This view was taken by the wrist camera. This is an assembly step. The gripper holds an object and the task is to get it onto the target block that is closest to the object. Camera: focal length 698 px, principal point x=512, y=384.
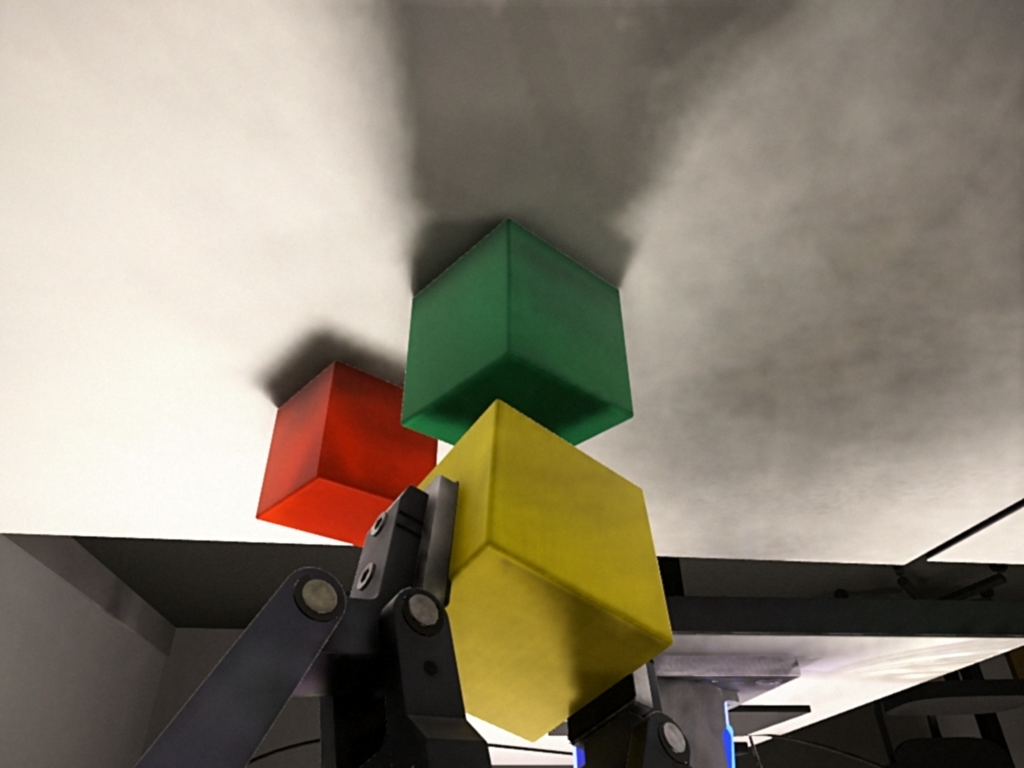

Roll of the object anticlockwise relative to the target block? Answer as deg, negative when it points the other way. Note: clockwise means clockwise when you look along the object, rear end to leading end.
+5.0

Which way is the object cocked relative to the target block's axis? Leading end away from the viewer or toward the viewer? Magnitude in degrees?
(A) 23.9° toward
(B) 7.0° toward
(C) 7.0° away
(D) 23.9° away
D

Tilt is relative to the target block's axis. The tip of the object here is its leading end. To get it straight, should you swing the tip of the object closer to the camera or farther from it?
closer

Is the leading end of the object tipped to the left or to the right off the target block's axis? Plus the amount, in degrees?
1.2° right
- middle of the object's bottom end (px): x=516, y=500
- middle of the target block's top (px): x=516, y=422
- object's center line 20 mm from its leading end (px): x=515, y=554
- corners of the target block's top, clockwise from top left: x=398, y=426, x=508, y=352, x=636, y=417, x=521, y=474
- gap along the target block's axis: 24.6 mm
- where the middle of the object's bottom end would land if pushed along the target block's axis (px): x=516, y=422
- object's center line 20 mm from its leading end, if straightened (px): x=517, y=571
